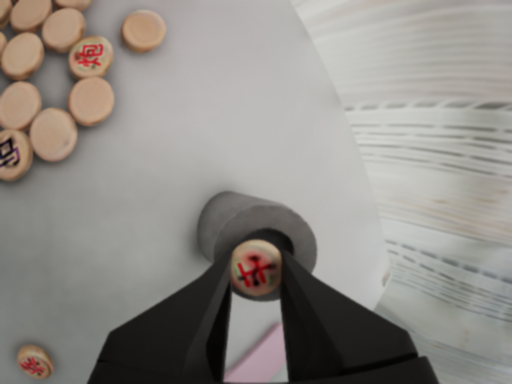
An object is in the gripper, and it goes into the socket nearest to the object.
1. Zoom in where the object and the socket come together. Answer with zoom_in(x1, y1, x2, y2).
zoom_in(190, 190, 350, 350)
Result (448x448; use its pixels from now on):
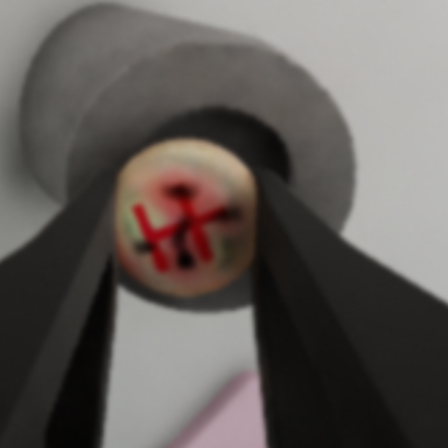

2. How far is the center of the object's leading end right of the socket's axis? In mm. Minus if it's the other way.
-5

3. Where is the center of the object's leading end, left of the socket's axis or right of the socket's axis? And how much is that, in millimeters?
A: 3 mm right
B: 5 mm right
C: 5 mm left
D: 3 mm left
C

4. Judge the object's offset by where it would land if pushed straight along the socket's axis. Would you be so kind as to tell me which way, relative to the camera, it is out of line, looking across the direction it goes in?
Away from the camera

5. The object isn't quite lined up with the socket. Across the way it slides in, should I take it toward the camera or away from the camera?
toward

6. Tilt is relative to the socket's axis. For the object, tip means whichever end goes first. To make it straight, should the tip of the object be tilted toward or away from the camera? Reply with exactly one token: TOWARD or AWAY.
TOWARD

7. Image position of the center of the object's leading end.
(184, 208)

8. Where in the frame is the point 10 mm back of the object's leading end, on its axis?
(185, 226)

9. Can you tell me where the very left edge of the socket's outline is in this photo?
(128, 199)

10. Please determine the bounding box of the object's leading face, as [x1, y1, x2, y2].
[111, 137, 258, 275]

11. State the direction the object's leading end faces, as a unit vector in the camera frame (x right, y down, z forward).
[-0.01, 0.00, 1.00]

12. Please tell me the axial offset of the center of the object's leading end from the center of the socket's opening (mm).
4 mm

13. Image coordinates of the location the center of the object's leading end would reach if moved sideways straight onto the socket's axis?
(214, 196)

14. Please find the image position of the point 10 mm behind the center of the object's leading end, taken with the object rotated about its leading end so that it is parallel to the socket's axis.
(186, 232)

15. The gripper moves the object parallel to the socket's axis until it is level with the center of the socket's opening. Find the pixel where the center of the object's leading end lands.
(184, 200)
